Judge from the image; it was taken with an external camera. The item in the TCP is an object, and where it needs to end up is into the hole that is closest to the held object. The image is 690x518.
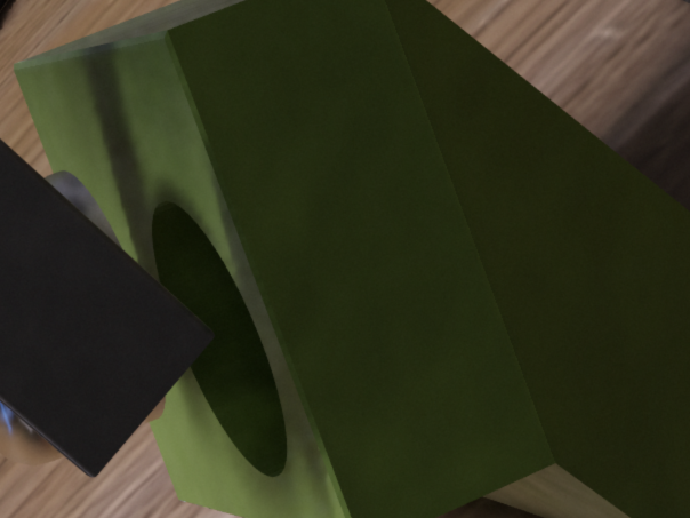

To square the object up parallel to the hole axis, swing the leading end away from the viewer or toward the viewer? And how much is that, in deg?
0 deg

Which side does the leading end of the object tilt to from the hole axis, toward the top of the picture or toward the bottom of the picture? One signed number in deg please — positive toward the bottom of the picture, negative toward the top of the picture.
1

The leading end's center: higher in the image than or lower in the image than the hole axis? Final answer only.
Higher

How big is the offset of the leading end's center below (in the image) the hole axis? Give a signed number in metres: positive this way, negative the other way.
-0.0106

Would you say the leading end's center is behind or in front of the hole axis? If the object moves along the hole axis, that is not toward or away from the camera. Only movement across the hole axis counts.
In front

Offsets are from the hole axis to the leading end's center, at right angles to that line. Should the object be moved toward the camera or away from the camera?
away from the camera
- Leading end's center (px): (108, 295)
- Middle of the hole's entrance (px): (217, 339)
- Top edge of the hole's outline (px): (160, 202)
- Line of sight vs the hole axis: 75 deg
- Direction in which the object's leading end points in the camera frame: [0.87, -0.35, 0.33]
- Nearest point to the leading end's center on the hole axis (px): (137, 373)
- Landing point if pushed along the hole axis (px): (189, 261)
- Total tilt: 1 deg
